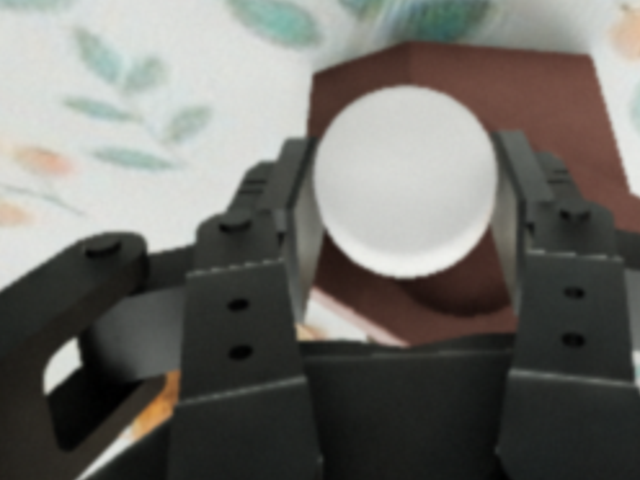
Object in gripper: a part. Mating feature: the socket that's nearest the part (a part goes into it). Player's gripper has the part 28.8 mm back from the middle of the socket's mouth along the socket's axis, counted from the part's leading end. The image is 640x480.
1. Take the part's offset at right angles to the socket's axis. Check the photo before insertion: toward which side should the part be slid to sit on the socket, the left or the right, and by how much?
The right, 13.0 mm
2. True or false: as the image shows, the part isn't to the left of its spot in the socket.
False
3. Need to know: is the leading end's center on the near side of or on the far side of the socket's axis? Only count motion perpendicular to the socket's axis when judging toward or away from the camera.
near side
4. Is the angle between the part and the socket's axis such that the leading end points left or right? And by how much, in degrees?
1.2 degrees left
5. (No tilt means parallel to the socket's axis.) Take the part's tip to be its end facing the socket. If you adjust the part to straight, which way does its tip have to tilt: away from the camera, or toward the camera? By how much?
Toward the camera, 9.1 degrees
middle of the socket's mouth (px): (463, 228)
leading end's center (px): (406, 187)
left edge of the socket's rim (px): (376, 228)
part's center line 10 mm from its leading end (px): (405, 175)
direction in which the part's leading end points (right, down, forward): [0.00, 0.35, 0.94]
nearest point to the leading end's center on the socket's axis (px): (467, 182)
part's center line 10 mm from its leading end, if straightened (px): (404, 167)
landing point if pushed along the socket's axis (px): (411, 233)
